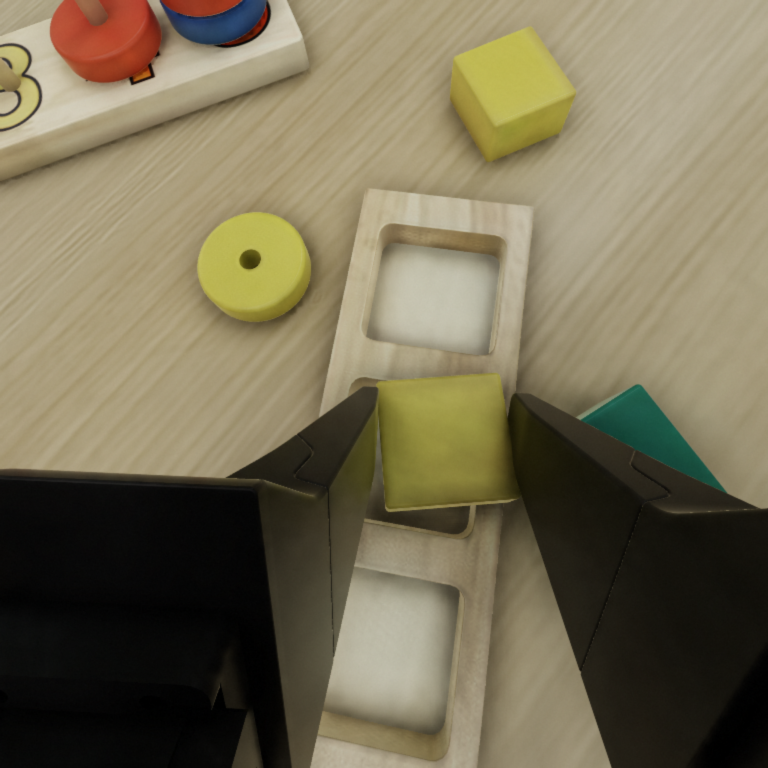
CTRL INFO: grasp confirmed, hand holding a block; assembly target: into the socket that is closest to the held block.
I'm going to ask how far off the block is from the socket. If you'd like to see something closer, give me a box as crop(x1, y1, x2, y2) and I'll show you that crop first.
crop(200, 270, 530, 600)
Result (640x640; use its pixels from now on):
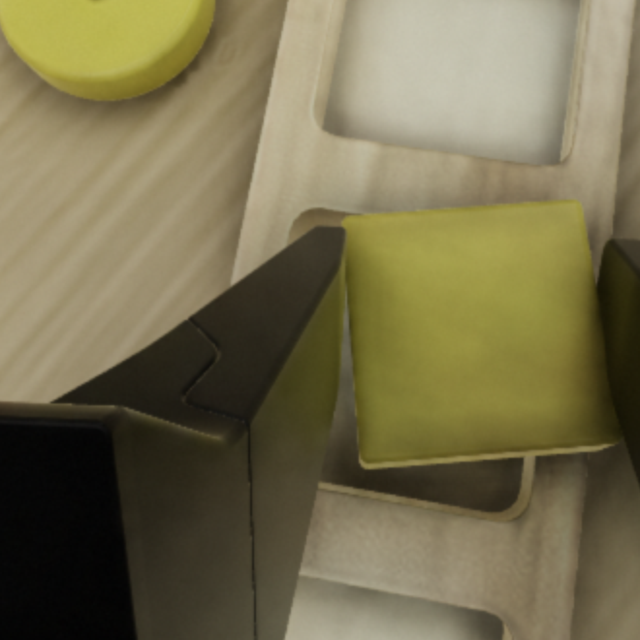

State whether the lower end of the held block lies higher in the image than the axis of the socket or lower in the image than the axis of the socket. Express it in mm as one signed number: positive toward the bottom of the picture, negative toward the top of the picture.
-1.7

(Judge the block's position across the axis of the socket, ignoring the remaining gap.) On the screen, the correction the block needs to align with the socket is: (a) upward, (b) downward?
(b) downward
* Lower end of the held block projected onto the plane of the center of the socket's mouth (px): (464, 344)
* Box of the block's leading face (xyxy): [342, 223, 602, 470]

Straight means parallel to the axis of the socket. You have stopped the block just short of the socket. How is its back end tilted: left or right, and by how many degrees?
Right, 3°

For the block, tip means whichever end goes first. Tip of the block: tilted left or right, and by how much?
Left by 3°
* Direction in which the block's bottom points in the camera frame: [0.00, 0.34, 0.94]

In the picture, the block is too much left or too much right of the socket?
Too much right

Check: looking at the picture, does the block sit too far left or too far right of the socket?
Too far right

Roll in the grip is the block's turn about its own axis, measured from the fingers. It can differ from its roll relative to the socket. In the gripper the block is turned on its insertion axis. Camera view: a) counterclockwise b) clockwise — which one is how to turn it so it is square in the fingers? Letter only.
b

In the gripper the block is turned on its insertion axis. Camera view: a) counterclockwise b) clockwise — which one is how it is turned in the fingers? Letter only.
a

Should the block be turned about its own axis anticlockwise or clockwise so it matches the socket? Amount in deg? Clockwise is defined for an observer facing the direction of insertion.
Clockwise, 14°

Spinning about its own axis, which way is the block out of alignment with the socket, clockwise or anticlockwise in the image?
It's out anticlockwise.
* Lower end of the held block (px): (467, 341)
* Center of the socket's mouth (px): (405, 357)
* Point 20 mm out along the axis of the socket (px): (403, 342)
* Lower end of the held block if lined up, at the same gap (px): (404, 353)

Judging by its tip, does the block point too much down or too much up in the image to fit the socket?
down

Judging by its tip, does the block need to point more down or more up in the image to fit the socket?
up
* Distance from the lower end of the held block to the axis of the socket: 8.7 mm
